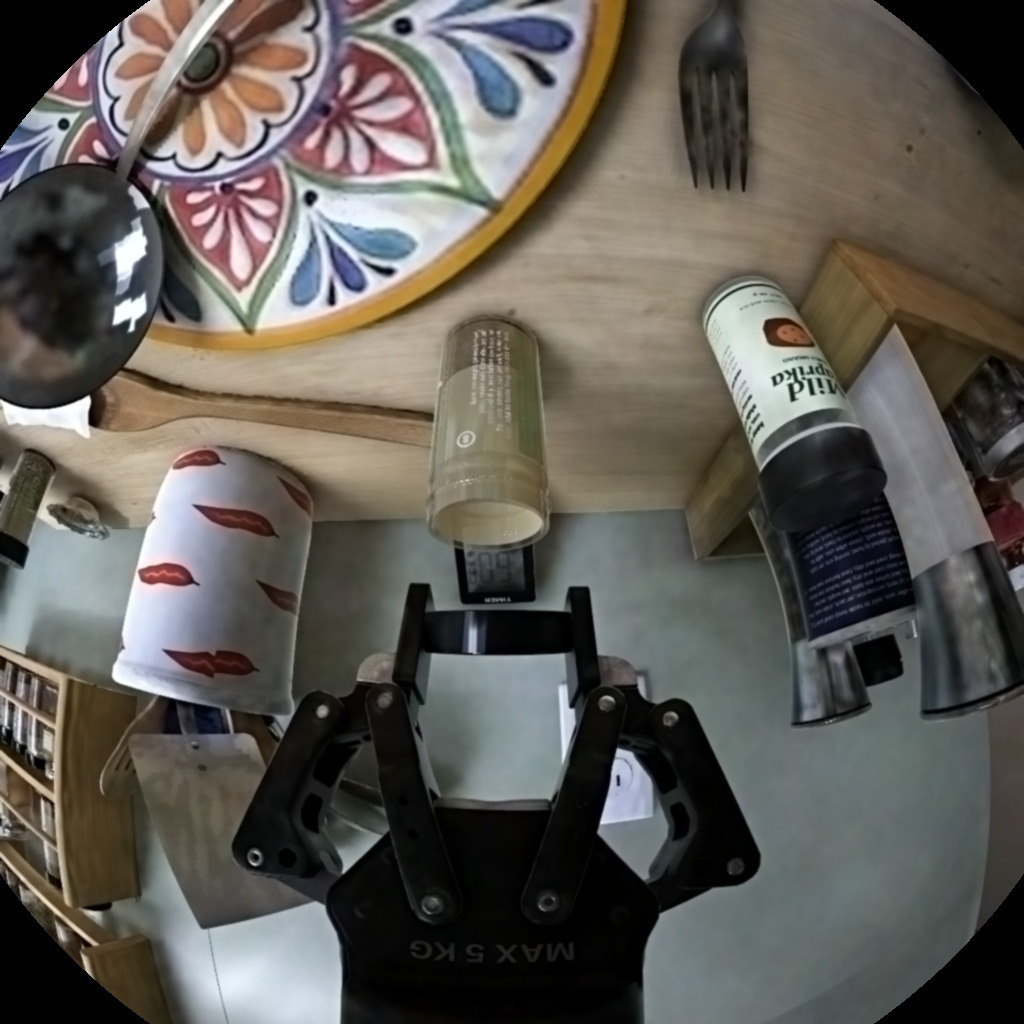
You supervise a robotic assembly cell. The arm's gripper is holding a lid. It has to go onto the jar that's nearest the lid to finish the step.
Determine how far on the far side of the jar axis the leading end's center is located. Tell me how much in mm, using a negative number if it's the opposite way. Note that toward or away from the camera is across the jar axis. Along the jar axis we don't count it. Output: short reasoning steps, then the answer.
Leading end at [498, 614], jar at [488, 528]
Gap along the axis ≈ 32.9 mm
Pushed straight on, it lands at [497, 527]
Its miss has a component of 1.6 px toward the camera
Scale that way ≈ 1.15 px/mm
Offset = 1.6 / 1.15 = 1.4 mm
Answer: -1.4

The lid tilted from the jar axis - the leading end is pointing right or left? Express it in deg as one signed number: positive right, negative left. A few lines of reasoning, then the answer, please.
Leading end at [498, 614]
10 mm back along its center line: [498, 644]
If it were straight, that would be at [498, 643]
The difference has a component of 0.2 px left
At about 2.99 px/mm, that's 0.2 / 2.99 = 0.1 mm
Its rear end leans asin(0.1 / 10) = 1° that way, so its leading end points right
Answer: 1

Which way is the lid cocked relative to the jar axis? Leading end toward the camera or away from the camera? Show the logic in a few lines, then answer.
Leading end at [498, 614]
10 mm back along its center line: [498, 644]
If it were straight, that would be at [498, 643]
The difference has a component of 0.9 px away from the camera
At about 0.5 px/mm, that's 0.9 / 0.5 = 1.8 mm
Its rear end leans asin(1.8 / 10) = 10° that way, so its leading end points toward the camera
Answer: Toward
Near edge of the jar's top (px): [487, 499]
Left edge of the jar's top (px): [426, 528]
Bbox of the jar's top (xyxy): [427, 499, 549, 551]
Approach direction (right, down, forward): [-0.02, -0.89, 0.46]
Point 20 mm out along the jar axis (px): [488, 580]
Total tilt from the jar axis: 10°
